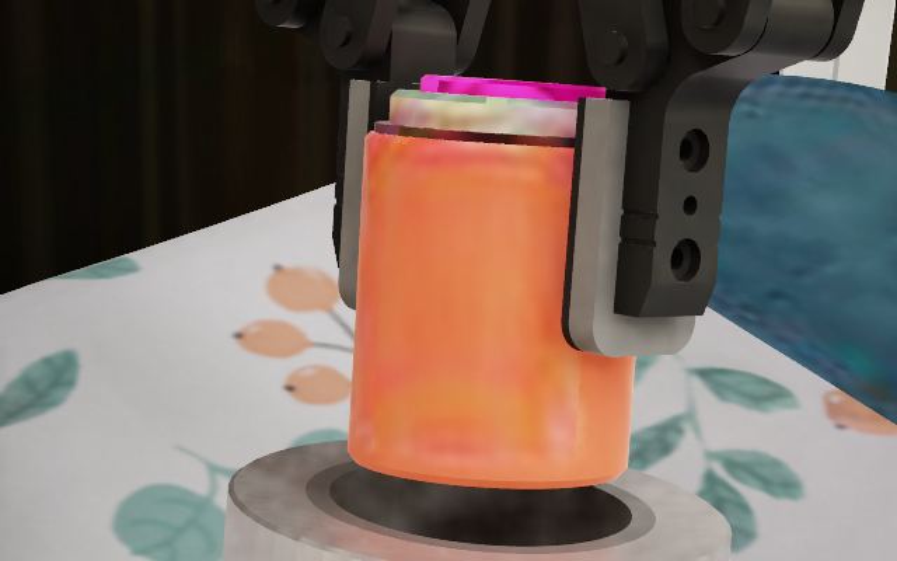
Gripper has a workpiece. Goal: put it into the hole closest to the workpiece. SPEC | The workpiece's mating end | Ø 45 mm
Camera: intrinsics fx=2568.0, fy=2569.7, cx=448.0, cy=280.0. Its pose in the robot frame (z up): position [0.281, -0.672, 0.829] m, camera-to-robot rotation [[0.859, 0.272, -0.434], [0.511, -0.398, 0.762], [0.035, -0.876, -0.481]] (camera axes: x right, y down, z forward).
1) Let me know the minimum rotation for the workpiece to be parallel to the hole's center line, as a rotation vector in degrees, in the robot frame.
[4, 4, -1]

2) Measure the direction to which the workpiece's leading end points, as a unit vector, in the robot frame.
[0.18, -0.36, -0.92]

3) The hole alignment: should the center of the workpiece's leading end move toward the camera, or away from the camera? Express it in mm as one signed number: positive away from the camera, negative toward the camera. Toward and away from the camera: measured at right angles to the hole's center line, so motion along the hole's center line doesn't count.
-0.3

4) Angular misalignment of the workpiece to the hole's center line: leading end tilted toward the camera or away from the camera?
Toward

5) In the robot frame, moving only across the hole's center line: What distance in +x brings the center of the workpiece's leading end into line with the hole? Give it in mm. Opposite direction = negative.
-0.3

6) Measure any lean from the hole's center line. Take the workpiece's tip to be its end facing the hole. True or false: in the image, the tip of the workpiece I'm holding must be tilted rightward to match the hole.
False

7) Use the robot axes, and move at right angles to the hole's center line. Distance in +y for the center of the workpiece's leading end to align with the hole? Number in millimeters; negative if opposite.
-0.4

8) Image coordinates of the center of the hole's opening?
(480, 501)

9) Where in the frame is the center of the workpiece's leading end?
(487, 464)

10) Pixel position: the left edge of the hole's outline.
(327, 486)

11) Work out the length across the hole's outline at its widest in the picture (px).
304 px

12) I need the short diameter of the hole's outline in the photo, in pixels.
81 px

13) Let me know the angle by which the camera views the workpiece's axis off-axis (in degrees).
81°

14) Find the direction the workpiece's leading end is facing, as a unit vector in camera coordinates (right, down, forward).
[-0.06, 0.99, 0.09]

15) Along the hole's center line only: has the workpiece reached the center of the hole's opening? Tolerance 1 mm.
No

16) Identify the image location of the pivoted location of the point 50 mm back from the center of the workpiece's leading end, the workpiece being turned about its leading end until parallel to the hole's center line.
(517, 149)

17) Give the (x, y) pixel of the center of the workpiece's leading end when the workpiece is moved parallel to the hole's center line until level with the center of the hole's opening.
(483, 501)
